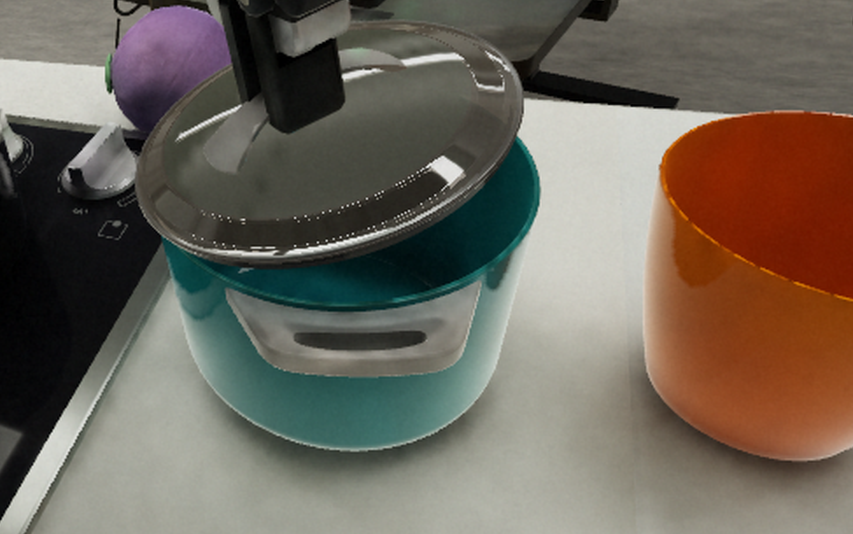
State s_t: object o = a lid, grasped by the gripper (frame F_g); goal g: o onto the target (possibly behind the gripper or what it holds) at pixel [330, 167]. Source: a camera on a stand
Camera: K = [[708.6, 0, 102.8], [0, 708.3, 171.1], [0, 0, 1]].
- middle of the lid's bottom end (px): (311, 135)
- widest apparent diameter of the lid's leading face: 385 px
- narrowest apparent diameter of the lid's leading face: 215 px
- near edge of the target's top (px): (336, 307)
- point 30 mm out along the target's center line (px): (330, 85)
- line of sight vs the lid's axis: 55°
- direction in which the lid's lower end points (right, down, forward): [0.41, 0.75, 0.52]
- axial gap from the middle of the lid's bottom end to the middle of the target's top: 12.5 mm
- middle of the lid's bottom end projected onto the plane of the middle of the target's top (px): (312, 167)
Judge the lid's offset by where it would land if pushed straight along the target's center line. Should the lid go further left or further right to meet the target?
right
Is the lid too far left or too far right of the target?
left
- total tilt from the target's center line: 13°
